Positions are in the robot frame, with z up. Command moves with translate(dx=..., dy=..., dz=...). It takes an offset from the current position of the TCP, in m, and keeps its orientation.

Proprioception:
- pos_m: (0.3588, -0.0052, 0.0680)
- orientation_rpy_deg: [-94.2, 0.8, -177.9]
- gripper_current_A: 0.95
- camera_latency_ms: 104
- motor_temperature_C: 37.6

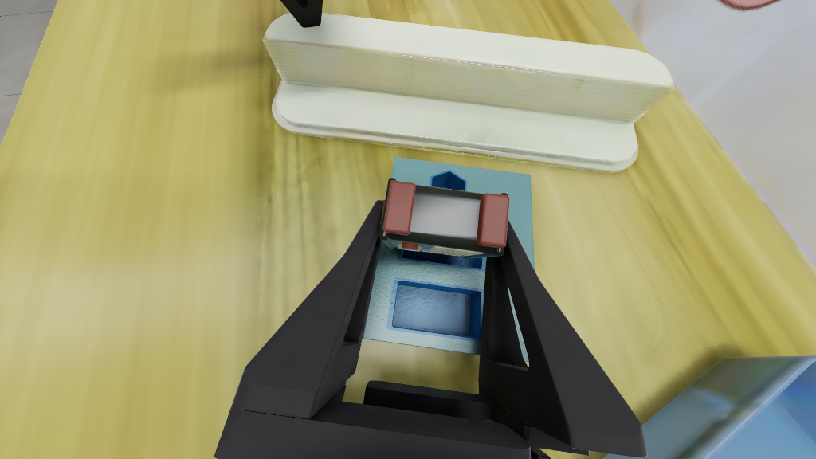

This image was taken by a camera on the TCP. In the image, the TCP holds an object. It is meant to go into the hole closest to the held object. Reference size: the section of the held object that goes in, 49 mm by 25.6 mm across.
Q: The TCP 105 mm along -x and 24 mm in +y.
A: translate(dx=-0.1050, dy=0.0240, dz=0.0000)
